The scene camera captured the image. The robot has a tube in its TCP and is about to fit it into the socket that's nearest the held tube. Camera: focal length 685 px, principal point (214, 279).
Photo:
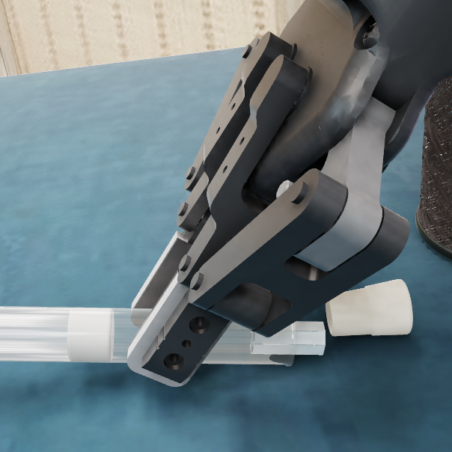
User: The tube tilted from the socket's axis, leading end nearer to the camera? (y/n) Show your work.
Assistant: If it were straight, the tube would be seen about 83° from end-on
It's seen about 77° from end-on
Its back end leans 83 - 77 = 6° nearer to the camera, so its leading end points further from the camera
Answer: No

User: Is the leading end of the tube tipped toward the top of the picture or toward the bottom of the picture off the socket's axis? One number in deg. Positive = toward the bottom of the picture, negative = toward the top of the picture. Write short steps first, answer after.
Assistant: Leading end at (321, 338)
50 mm back along its center line: (178, 336)
If it were straight, that would be at (179, 355)
The difference has a component of 19.7 px toward the top of the picture
At about 2.9 px/mm, that's 19.7 / 2.9 = 6.8 mm
Its back end leans asin(6.8 / 50) = 8° that way, so its leading end points toward the bottom of the picture
Answer: 8
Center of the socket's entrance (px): (329, 315)
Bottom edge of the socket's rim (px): (331, 334)
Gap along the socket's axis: 4.0 mm
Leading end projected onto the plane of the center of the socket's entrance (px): (332, 336)
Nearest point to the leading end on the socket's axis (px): (317, 317)
